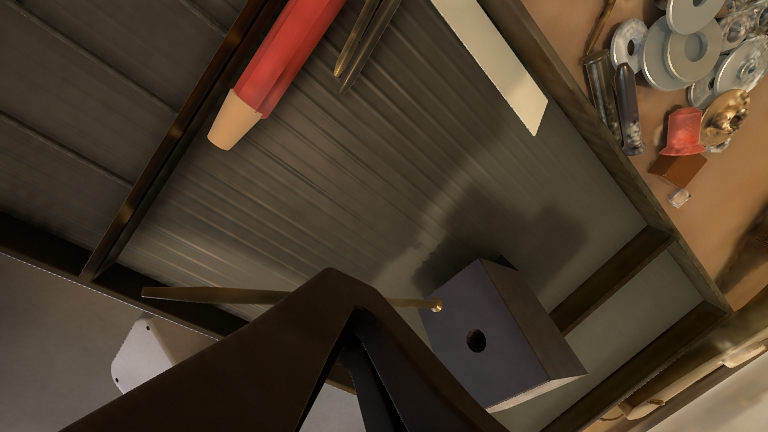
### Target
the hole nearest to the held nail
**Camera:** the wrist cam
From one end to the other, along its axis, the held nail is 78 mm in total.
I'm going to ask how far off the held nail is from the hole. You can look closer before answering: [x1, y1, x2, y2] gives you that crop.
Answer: [310, 240, 490, 420]
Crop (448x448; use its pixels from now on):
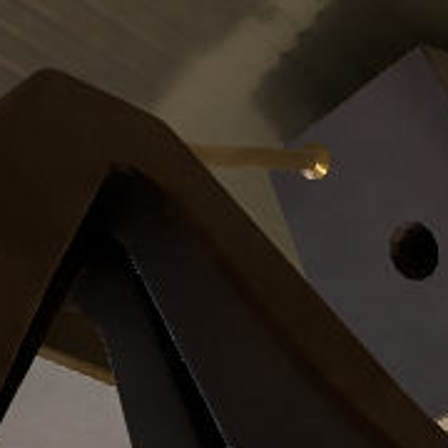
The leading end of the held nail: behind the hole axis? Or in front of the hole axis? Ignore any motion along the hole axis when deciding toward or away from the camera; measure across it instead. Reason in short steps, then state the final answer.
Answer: Leading end at (317, 160), hole at (413, 250)
Gap along the axis ≈ 9.9 mm
Pushed straight in, it lands at (361, 167)
Its miss has a component of 51.7 px away from the viewer
Scale that way ≈ 6.5 px/mm
Offset = 51.7 / 6.5 = 8.0 mm
=> Behind
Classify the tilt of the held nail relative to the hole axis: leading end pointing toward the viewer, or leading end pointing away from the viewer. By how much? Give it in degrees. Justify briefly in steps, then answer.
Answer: If it were straight, the held nail would be seen about 38° from end-on
It's seen about 30° from end-on
Its rear end leans 38 - 30 = 8° toward the viewer, so its leading end points away from the viewer
=> Away, 8°
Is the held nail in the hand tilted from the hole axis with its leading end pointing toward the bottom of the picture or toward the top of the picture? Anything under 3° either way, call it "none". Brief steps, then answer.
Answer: Leading end at (317, 160)
20 mm back along its center line: (226, 157)
If it were straight, that would be at (208, 144)
The difference has a component of 11.6 px toward the bottom of the picture
At about 9.15 px/mm, that's 11.6 / 9.15 = 1.3 mm
Its rear end leans asin(1.3 / 20) = 4° that way, so its leading end points toward the top of the picture
=> Up
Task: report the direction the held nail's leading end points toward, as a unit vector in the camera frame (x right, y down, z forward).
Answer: [0.64, 0.24, 0.73]
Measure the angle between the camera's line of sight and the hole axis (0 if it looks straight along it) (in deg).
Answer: 32°
